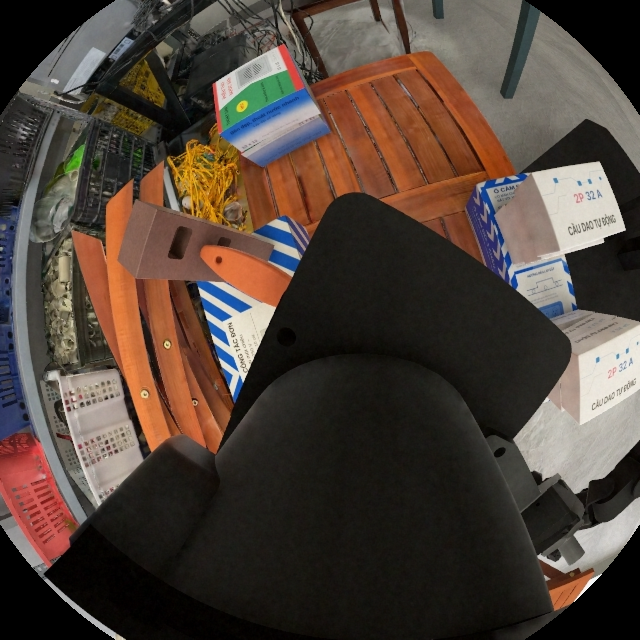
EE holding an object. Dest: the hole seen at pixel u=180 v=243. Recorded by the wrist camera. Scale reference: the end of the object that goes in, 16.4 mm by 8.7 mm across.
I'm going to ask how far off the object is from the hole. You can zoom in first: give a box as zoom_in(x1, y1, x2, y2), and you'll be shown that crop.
zoom_in(150, 150, 310, 310)
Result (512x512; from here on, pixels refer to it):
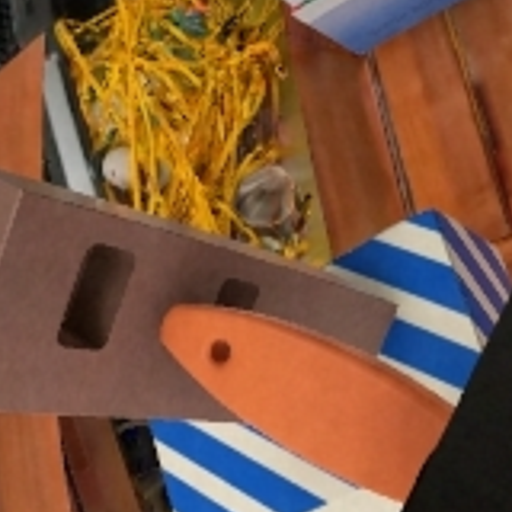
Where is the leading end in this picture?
(170, 320)
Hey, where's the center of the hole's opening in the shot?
(96, 298)
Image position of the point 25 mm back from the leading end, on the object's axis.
(268, 370)
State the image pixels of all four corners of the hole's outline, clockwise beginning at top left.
(89, 241), (139, 253), (103, 352), (53, 346)
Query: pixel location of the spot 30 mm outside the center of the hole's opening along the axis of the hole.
(192, 355)
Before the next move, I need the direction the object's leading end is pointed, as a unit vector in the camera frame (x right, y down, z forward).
[-0.88, -0.47, 0.02]
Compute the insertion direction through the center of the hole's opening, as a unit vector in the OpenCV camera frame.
[-0.83, -0.48, 0.27]
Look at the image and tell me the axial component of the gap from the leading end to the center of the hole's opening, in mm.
2.7
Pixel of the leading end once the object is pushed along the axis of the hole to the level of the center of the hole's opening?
(162, 315)
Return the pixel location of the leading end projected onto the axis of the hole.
(104, 303)
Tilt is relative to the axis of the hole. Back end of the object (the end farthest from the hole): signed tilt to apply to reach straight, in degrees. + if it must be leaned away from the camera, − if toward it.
-15°
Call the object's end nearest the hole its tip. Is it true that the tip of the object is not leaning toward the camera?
No
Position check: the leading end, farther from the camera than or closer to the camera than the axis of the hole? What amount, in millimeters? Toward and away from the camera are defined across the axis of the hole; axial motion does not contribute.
18.0 mm farther
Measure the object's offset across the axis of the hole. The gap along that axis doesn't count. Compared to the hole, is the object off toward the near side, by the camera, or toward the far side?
Toward the far side, 18.0 mm.
